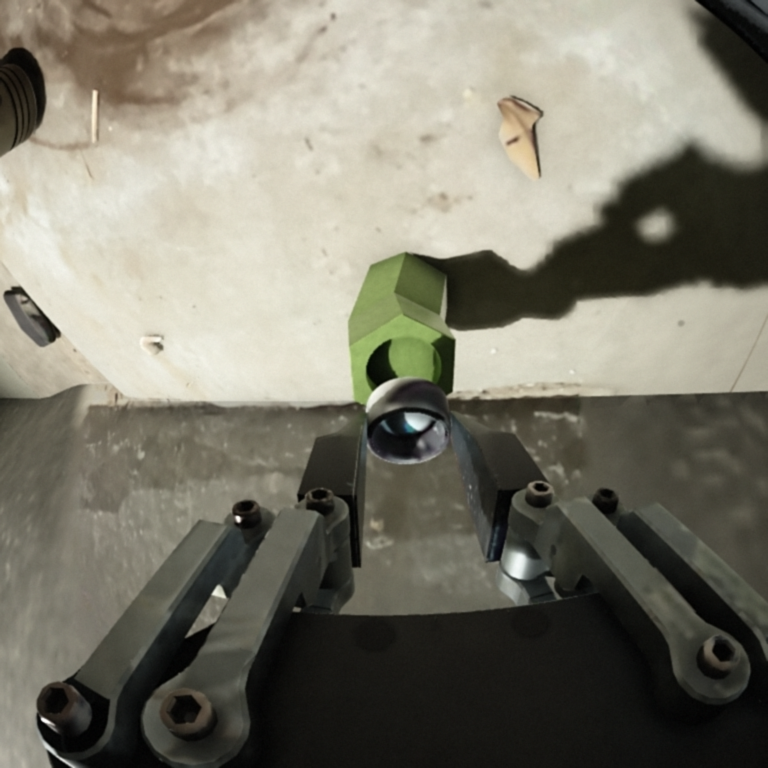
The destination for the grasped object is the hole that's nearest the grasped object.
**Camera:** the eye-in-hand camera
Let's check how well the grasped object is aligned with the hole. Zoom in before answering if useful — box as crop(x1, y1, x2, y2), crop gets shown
crop(310, 290, 490, 470)
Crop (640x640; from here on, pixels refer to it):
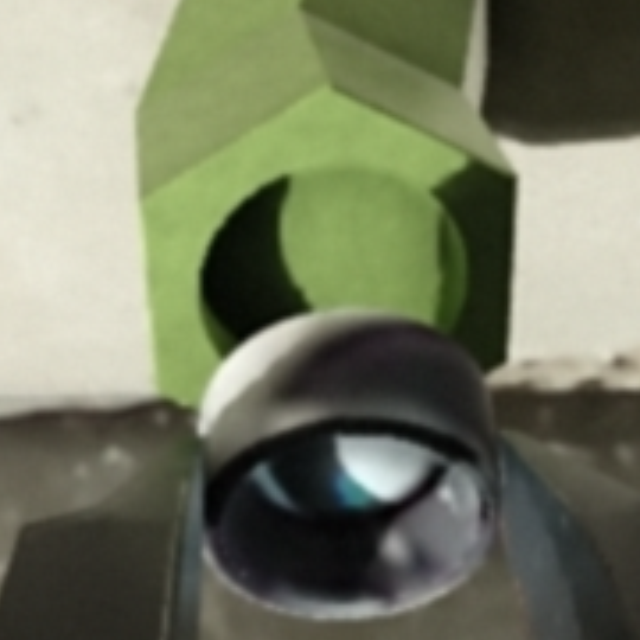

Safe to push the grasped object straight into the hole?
Not yet. Tilt the grasped object's tail end 8° right and 10° toward the camera, pivoting on its leading end. Move the grasped object 0.2 cm right and 0.5 cm toward the camera. Then guide it straight in.
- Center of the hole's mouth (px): x=334, y=288
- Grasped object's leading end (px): x=345, y=413
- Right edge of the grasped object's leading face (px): x=488, y=386
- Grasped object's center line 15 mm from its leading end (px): x=354, y=524
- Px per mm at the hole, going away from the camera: 7.8
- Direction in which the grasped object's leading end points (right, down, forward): [-0.01, -0.67, 0.74]
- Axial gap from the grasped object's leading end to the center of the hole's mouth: 1.8 cm
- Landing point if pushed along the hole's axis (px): x=323, y=329
